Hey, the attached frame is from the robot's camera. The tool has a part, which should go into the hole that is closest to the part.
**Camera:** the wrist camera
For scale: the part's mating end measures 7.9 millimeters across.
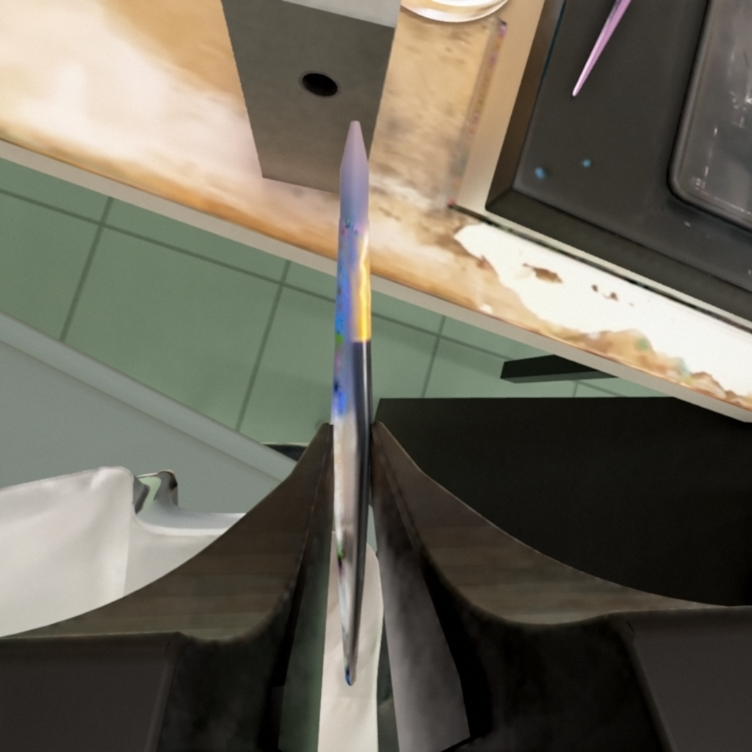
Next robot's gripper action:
Tilt the part's back end 11° left and 13° to the near side, pivoting on its leading end. Move the part 9.4 mm left and 3.7 mm to the far side. Then push it straight in.
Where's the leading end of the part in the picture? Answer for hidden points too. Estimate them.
(355, 122)
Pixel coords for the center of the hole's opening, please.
(319, 85)
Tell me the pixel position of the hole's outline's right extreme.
(338, 90)
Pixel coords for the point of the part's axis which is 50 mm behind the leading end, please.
(353, 339)
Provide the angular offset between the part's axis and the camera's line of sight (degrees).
75°
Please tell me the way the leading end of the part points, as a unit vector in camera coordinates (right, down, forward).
[0.02, -0.98, -0.18]
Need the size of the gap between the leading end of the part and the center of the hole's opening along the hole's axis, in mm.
8.6 mm
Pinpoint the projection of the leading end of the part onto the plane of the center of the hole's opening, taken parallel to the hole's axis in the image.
(361, 86)
